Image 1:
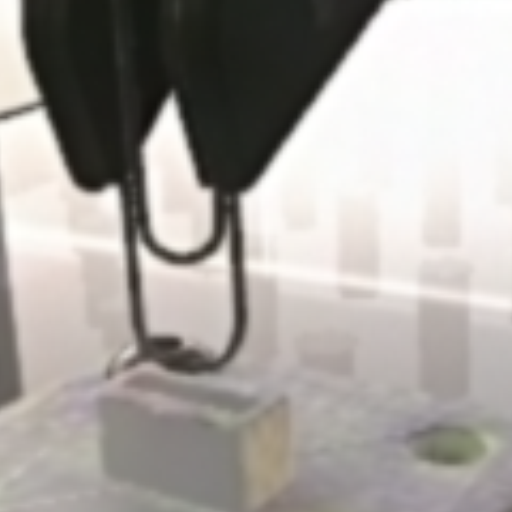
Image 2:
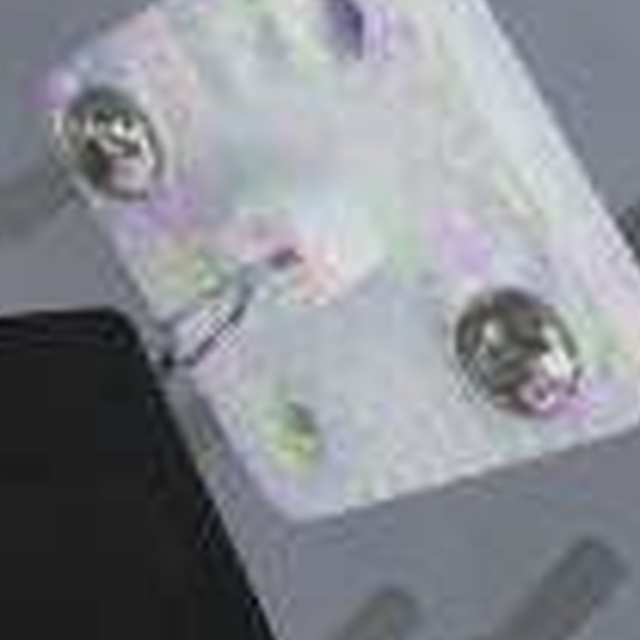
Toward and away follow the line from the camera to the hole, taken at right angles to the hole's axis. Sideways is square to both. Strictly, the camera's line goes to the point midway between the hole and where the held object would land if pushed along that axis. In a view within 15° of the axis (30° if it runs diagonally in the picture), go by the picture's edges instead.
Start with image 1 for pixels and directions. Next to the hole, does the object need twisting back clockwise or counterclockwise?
clockwise
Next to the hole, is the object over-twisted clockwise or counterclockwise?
counterclockwise
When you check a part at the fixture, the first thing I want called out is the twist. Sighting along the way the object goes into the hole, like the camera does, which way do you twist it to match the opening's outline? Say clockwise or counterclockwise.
clockwise
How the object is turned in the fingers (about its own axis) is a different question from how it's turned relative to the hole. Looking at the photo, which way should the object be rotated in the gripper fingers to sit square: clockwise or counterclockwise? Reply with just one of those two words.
clockwise
